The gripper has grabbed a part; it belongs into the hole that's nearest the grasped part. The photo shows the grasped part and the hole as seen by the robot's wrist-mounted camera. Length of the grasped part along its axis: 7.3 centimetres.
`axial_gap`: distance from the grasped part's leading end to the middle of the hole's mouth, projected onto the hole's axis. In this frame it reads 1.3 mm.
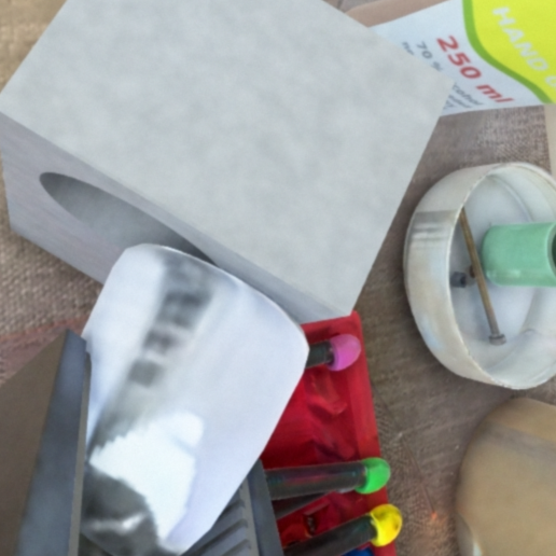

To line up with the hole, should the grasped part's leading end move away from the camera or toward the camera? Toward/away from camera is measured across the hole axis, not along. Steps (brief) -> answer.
Leading end at x=218, y=294, hole at x=133, y=233
Gap along the axis ≈ 1.3 mm
Pushed straight in, it lands at x=221, y=288
Its miss has a component of 4.0 px away from the camera
Scale that way ≈ 1.03 px/mm
Offset = 4.0 / 1.03 = 3.9 mm
Answer: toward
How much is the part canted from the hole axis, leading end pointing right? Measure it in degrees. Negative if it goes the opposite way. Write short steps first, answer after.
Leading end at x=218, y=294
50 mm back along its center line: x=95, y=533
If it were straight, that would be at x=93, y=531
The difference has a component of 1.4 px right
At about 5.49 px/mm, that's 1.4 / 5.49 = 0.3 mm
Its back end leans asin(0.3 / 50) = 0° that way
Answer: 0
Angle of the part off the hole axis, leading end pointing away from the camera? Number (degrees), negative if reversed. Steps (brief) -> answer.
If it were straight, the part would be seen about 78° from end-on
It's seen about 76° from end-on
Its back end leans 78 - 76 = 2° toward the camera, so its leading end points away from the camera
Answer: 2
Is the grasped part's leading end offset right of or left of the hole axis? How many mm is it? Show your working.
Leading end at x=218, y=294, hole at x=133, y=233
Gap along the axis ≈ 1.3 mm
Pushed straight in, it lands at x=221, y=288
Its miss has a component of 104.2 px right
Scale that way ≈ 4.84 px/mm
Offset = 104.2 / 4.84 = 21.5 mm
Answer: 21.5 mm right
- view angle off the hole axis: 78 degrees
